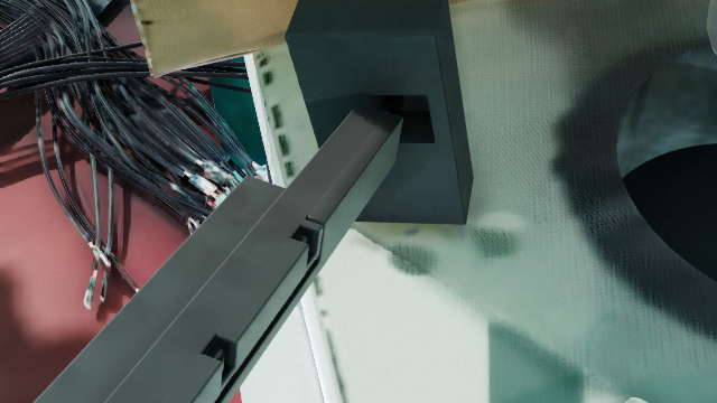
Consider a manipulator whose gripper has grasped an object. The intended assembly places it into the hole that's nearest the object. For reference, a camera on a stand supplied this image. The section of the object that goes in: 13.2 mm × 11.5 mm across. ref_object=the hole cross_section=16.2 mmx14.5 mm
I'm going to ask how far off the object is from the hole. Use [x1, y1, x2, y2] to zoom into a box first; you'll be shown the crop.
[190, 40, 510, 360]
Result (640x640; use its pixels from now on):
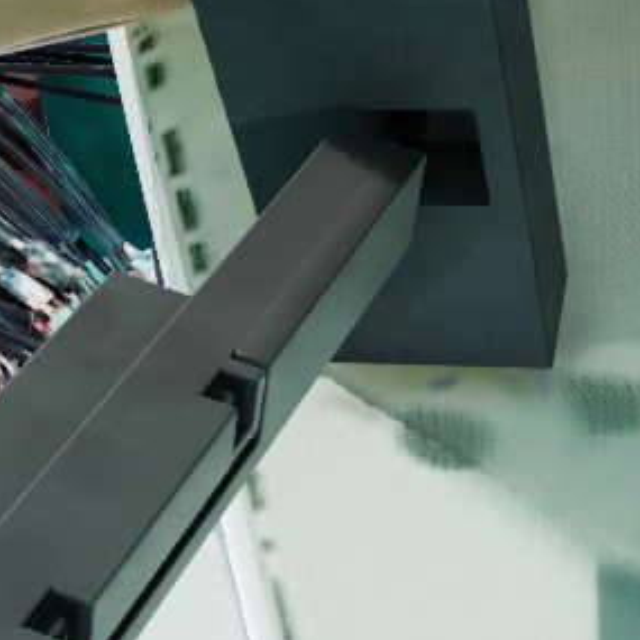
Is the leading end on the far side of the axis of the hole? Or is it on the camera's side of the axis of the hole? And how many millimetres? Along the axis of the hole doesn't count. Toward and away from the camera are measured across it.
camera's side, 2.6 mm
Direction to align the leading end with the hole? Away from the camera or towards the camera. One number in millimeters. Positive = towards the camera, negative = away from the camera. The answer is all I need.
-2.6
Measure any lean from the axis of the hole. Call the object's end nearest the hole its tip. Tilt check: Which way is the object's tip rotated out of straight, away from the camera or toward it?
The tip is rotated 15° away from the camera.
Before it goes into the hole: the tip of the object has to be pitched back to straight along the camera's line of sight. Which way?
Toward the lens
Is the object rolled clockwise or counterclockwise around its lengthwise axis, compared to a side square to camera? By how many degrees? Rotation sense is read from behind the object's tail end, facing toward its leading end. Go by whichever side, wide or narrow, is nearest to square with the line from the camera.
counterclockwise, 24 deg
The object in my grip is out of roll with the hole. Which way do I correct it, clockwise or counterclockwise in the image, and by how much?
Counterclockwise, by 15°.
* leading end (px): (373, 185)
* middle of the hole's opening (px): (424, 158)
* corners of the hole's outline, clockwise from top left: (355, 110), (473, 109), (491, 205), (378, 205)
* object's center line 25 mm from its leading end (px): (297, 285)
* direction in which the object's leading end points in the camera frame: [0.35, -0.49, 0.80]
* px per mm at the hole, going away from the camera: 5.8
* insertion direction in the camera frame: [0.19, -0.74, 0.64]
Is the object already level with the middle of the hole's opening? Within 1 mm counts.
no
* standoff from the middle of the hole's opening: 9.1 mm
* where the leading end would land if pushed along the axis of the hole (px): (387, 134)
